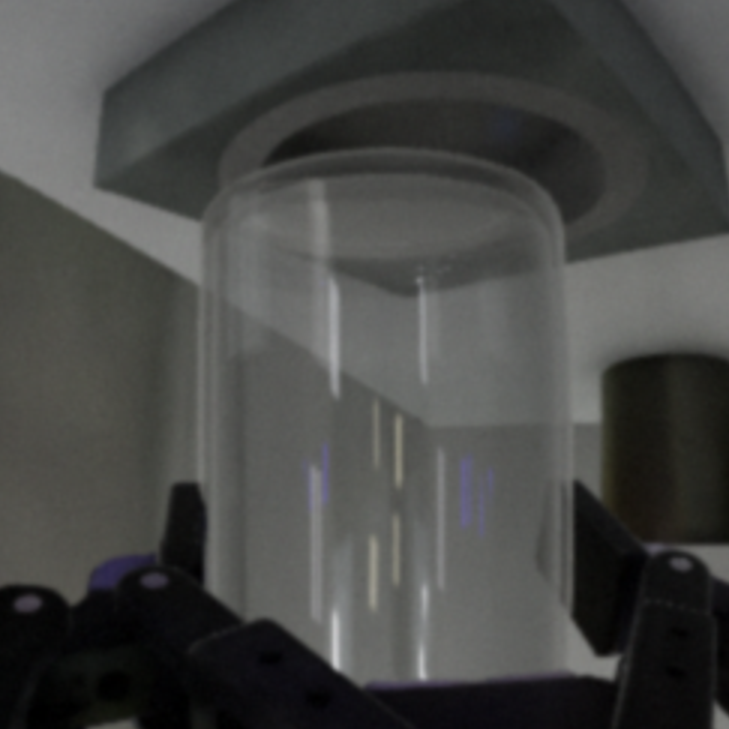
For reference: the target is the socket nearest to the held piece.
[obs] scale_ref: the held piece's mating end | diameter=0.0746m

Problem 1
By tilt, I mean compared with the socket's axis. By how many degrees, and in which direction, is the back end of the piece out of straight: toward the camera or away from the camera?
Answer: 6°, away from the camera
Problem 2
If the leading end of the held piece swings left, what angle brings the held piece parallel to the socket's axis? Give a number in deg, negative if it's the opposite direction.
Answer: -1
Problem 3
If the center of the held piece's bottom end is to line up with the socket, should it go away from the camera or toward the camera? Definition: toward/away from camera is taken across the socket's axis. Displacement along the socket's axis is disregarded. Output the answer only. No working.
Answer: away
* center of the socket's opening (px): (433, 189)
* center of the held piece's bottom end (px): (380, 205)
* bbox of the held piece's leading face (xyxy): [214, 141, 545, 249]
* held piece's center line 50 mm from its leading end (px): (386, 445)
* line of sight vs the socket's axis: 65°
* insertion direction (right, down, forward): [0.02, -1.00, 0.07]
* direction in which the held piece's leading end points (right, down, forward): [-0.01, -1.00, -0.03]
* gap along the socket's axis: 6.6 mm
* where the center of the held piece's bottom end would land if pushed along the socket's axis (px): (379, 177)
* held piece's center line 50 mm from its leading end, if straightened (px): (381, 443)
